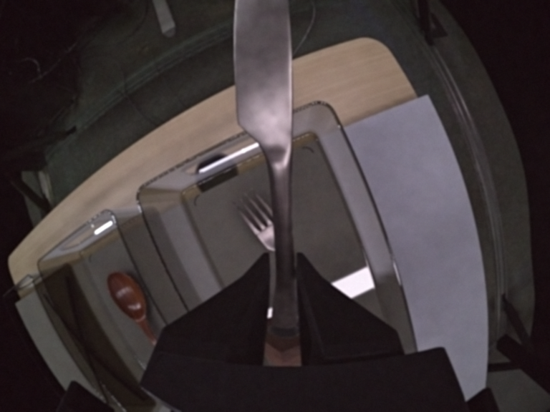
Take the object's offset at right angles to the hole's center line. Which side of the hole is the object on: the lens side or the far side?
the lens side

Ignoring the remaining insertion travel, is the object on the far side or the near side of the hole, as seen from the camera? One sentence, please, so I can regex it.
It is on the near side.

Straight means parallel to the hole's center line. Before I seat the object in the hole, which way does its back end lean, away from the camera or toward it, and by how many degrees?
Away from the camera, by 5 degrees.
